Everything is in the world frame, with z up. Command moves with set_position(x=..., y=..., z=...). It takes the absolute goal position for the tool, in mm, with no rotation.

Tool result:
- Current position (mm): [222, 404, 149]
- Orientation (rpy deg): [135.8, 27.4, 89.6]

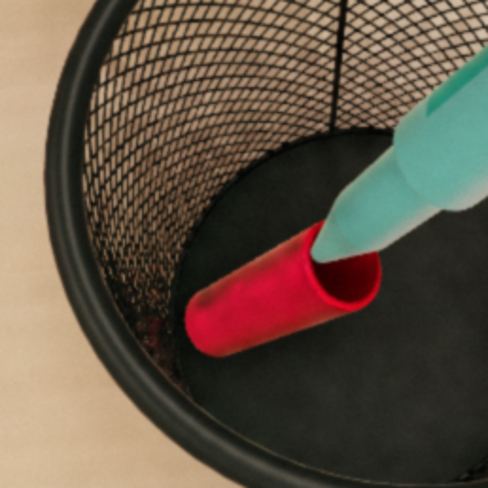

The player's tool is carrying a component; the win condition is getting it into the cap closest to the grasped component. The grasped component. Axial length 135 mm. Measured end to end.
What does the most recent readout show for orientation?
[135.8, 27.4, 89.6]
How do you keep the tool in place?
set_position(x=222, y=404, z=149)
